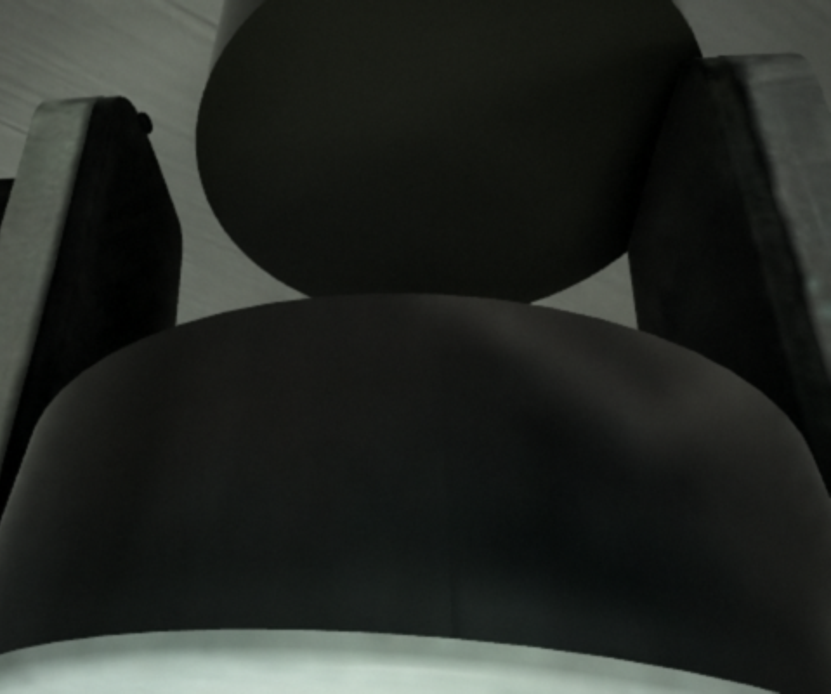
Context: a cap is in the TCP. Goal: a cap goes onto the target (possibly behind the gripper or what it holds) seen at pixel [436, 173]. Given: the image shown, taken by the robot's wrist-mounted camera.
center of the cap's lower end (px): (391, 540)
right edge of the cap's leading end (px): (794, 550)
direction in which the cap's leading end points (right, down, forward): [0.10, -0.78, 0.62]
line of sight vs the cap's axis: 65.0°
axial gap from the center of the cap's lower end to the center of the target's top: 33.1 mm
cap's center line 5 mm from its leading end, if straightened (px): (392, 633)
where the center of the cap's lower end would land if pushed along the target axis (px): (391, 146)
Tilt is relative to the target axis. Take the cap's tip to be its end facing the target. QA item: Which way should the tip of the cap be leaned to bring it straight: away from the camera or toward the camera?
The tip should be leaned 3.7° toward the camera.
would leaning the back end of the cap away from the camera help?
yes
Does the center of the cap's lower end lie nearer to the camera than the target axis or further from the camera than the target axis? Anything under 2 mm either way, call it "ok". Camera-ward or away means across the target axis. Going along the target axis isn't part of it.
nearer
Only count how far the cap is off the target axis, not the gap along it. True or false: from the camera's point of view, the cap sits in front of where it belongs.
True
